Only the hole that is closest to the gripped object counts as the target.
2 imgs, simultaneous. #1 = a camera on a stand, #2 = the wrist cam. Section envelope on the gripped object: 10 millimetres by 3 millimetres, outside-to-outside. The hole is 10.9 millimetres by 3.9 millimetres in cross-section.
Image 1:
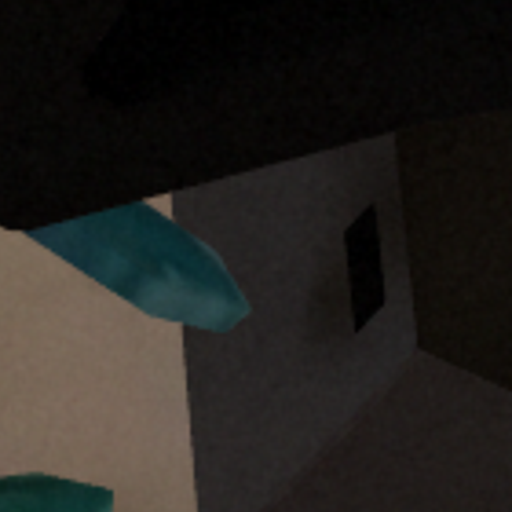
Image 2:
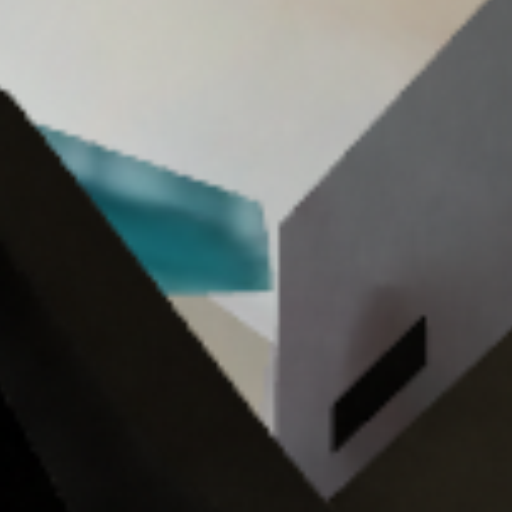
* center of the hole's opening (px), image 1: (364, 266)
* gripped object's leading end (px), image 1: (237, 314)
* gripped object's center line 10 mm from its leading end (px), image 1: (139, 250)
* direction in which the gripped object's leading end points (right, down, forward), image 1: [0.73, 0.49, 0.47]
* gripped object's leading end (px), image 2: (275, 267)
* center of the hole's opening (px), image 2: (378, 385)
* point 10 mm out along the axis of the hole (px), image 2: (234, 323)
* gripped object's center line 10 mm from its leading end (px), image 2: (137, 225)
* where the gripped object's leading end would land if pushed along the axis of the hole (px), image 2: (361, 304)
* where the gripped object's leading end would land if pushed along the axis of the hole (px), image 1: (306, 346)

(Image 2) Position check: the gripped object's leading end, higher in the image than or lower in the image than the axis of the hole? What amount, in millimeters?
higher, 4.2 mm

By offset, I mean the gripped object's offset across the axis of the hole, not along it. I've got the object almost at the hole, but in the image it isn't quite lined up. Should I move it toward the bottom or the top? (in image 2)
bottom

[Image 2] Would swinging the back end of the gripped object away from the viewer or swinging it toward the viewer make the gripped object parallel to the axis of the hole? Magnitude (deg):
away, 7°

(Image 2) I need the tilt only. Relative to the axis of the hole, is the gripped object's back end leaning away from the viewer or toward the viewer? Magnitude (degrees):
toward, 7°

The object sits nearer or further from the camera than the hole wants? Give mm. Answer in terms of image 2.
Further, 6.5 mm.

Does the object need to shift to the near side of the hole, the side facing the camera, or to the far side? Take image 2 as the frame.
near

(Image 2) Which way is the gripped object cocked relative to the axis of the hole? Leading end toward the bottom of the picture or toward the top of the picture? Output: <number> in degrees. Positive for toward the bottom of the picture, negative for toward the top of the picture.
-6

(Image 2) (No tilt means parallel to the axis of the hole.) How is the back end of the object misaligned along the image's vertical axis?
Tilted down

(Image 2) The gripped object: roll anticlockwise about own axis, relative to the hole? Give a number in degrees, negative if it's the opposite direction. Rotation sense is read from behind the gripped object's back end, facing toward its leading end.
5

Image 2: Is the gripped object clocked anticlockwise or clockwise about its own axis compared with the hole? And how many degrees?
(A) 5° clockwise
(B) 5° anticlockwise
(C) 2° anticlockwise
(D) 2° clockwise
B
